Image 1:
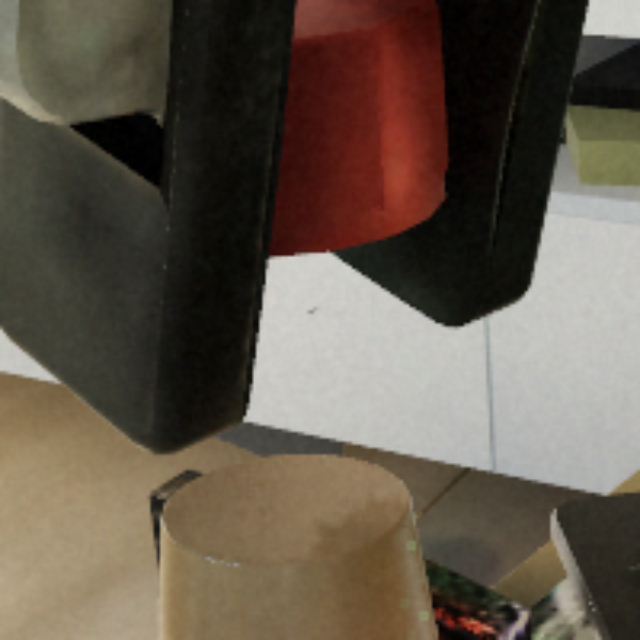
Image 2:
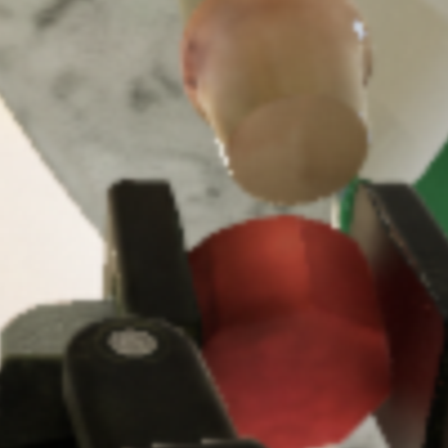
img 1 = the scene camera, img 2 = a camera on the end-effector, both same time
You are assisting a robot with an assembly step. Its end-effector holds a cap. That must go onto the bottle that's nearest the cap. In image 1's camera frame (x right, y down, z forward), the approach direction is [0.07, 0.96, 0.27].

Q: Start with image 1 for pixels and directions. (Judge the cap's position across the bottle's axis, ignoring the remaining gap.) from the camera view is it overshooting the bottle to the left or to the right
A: to the right

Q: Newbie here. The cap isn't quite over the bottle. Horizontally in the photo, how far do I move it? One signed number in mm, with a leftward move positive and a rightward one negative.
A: +1 mm

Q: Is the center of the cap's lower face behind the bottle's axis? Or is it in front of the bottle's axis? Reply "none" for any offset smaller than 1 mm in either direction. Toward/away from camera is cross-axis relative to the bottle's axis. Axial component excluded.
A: Behind

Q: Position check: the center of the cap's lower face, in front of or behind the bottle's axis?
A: Behind
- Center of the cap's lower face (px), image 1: (277, 203)
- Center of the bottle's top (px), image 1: (285, 505)
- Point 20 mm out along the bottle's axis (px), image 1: (263, 241)
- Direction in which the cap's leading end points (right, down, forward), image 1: [0.07, 0.96, 0.28]
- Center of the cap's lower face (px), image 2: (268, 295)
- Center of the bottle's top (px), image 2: (298, 152)
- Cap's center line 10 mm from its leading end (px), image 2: (279, 358)
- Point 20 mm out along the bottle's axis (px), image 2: (322, 262)
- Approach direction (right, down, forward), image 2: [0.02, -0.55, 0.83]
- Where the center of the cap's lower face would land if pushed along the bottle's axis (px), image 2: (248, 181)
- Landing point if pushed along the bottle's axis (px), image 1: (298, 461)

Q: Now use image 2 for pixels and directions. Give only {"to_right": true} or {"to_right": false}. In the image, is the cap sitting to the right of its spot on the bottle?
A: {"to_right": false}

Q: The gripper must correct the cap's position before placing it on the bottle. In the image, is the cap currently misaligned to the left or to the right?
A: To the left
